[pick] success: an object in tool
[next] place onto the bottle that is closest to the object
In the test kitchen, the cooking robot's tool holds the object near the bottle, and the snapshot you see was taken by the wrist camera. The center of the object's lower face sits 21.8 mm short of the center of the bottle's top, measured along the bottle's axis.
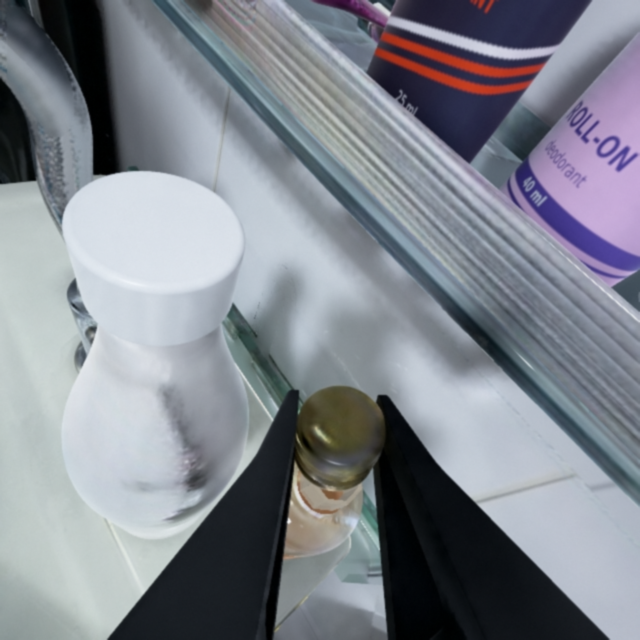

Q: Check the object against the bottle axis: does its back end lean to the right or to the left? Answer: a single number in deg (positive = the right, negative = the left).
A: -15
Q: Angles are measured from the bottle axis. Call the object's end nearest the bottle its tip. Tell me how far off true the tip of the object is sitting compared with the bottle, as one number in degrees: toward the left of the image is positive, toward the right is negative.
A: -15°
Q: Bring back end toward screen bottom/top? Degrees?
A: Toward screen bottom, 6°
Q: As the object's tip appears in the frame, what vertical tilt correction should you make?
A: Tip tilted up
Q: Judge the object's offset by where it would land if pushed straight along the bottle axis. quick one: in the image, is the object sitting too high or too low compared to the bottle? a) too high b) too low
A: a
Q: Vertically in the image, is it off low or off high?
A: High
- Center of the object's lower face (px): [334, 447]
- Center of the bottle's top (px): [337, 474]
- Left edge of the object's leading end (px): [292, 447]
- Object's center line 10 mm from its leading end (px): [338, 434]
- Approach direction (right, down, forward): [-0.35, 0.54, 0.76]
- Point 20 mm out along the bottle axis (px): [360, 461]
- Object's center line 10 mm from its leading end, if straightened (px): [346, 438]
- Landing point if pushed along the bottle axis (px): [311, 463]
